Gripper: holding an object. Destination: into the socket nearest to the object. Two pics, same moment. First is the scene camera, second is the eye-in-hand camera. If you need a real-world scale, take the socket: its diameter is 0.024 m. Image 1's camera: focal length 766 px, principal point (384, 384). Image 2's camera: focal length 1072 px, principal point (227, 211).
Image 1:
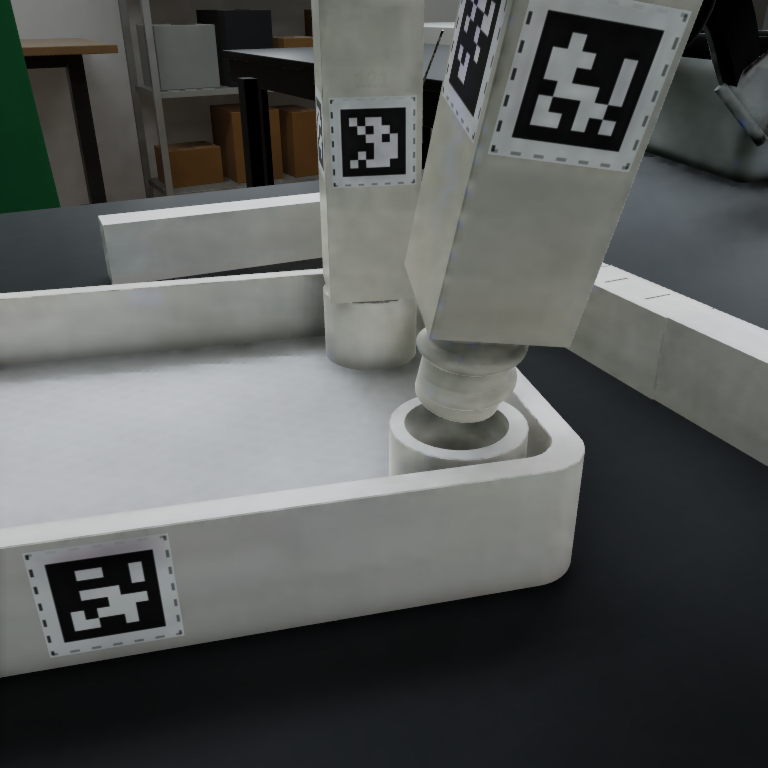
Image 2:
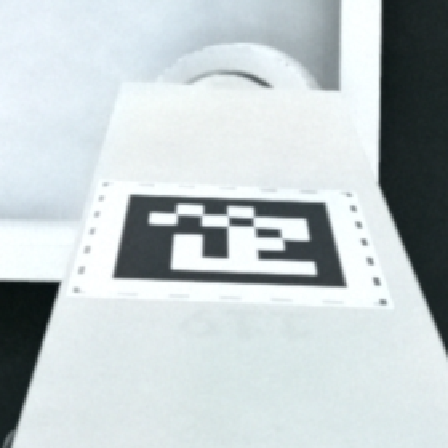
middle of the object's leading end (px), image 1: (455, 397)
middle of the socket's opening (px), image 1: (456, 422)
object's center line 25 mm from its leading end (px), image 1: (481, 307)
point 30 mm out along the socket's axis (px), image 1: (461, 302)
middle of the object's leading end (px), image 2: (224, 132)
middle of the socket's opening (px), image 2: (227, 141)
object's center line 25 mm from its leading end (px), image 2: (226, 186)
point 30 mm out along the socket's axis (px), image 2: (201, 162)
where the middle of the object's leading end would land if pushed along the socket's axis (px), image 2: (229, 129)
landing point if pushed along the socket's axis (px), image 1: (455, 418)
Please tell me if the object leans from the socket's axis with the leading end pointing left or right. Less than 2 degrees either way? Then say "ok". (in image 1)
left
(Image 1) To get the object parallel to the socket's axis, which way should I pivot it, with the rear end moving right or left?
left
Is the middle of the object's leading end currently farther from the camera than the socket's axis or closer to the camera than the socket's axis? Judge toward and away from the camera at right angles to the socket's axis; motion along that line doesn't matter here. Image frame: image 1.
farther
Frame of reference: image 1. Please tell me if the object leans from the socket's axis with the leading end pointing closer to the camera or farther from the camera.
farther
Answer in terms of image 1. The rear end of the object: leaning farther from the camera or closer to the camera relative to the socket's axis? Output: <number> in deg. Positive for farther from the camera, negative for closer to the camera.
-10
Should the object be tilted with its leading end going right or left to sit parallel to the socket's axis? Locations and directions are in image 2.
right
